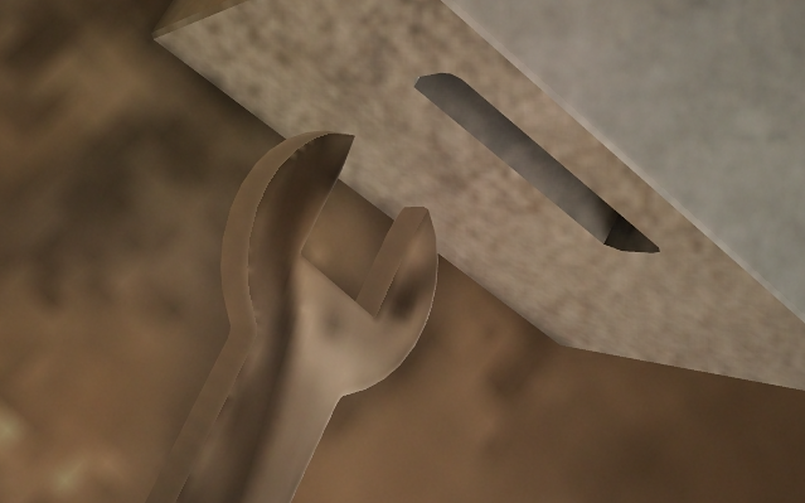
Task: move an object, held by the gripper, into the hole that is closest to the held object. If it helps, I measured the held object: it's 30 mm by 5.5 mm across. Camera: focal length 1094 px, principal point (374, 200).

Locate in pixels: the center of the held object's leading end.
(379, 172)
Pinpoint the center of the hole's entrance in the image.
(538, 168)
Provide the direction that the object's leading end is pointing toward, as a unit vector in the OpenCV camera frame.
[0.38, -0.82, 0.42]
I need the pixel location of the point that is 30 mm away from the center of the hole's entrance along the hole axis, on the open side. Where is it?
(405, 419)
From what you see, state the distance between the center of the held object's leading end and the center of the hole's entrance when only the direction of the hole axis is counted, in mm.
5
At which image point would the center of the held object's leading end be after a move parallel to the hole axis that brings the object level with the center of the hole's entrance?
(399, 138)
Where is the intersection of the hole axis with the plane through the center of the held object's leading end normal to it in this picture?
(518, 207)
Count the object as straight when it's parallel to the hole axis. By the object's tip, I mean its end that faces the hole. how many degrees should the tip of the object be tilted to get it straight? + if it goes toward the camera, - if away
+9°
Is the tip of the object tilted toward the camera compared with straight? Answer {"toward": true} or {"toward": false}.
{"toward": false}
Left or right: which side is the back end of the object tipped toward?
Right
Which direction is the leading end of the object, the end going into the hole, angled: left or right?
left
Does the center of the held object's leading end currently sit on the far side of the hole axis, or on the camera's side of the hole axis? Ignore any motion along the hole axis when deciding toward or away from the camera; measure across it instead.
far side
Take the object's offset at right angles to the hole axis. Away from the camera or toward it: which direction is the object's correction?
Toward the camera.
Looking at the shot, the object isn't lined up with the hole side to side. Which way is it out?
Left
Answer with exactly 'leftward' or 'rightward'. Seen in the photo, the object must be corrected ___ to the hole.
rightward
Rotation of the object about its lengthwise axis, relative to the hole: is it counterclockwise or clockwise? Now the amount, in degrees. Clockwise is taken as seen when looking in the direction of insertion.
13° clockwise
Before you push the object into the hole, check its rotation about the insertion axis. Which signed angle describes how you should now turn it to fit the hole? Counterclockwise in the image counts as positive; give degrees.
+13°
